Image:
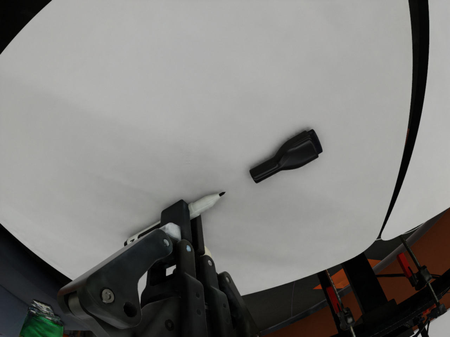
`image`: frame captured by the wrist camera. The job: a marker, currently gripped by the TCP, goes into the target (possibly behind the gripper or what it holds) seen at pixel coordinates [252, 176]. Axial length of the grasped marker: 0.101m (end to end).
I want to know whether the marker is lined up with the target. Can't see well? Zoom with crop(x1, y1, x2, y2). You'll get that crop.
crop(190, 140, 290, 240)
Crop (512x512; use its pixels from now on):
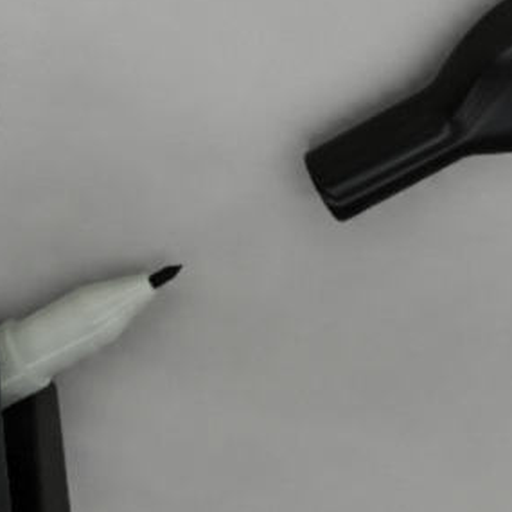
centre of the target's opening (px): (322, 188)
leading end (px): (183, 264)
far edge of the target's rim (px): (327, 185)
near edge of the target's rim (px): (317, 190)
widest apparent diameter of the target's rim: 68 px
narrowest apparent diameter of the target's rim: 11 px
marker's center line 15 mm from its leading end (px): (91, 317)
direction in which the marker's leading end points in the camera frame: [0.84, -0.51, -0.21]
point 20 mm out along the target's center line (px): (187, 260)
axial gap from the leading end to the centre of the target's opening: 2.2 cm
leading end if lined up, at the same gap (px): (175, 267)
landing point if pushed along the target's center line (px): (327, 187)
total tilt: 3°
